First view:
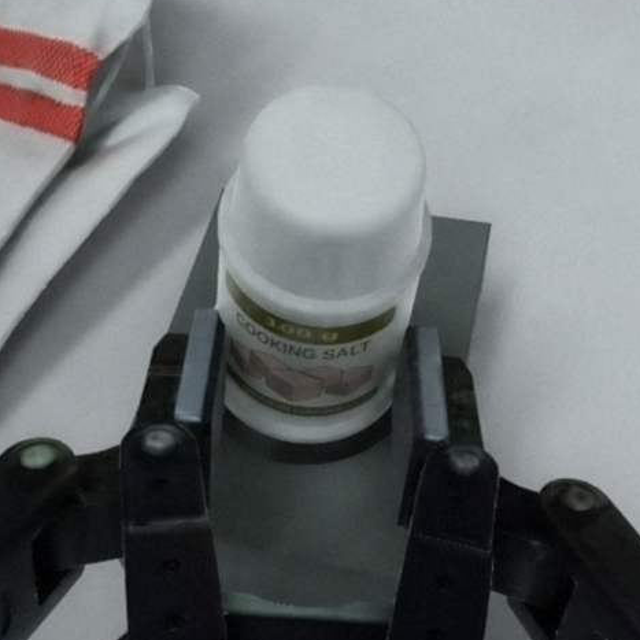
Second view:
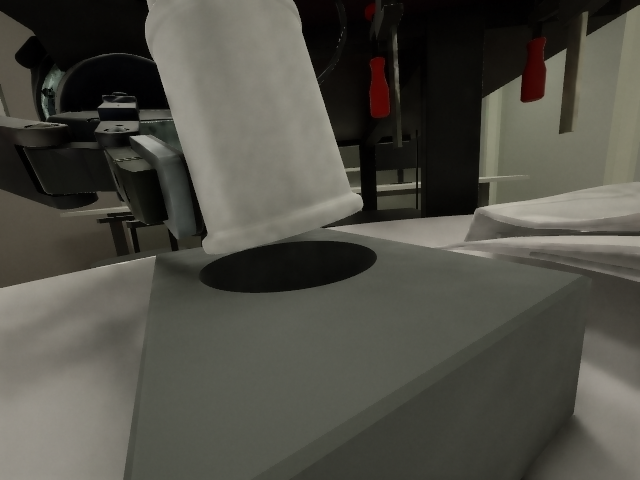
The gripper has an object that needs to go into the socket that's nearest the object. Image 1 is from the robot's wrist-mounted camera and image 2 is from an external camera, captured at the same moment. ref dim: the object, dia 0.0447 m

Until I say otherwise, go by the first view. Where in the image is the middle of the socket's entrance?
(310, 371)
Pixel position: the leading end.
(307, 351)
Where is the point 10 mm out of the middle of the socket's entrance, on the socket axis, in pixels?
(307, 345)
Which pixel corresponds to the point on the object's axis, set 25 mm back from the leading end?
(315, 293)
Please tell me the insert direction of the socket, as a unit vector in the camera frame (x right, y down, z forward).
[0.05, 0.54, 0.84]
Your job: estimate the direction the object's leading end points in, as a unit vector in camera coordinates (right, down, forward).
[-0.07, 0.41, 0.91]
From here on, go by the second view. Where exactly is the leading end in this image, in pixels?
(287, 229)
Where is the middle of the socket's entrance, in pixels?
(290, 258)
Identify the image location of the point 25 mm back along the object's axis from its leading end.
(260, 140)
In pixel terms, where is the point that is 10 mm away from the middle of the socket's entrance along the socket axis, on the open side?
(287, 224)
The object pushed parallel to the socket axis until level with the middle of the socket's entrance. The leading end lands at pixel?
(290, 258)
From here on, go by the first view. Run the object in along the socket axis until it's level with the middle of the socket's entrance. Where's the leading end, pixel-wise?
(309, 373)
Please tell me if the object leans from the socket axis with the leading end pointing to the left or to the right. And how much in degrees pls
6.4° left
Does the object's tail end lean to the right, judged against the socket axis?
yes
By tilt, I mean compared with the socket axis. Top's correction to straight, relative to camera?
9.1° away from the camera.
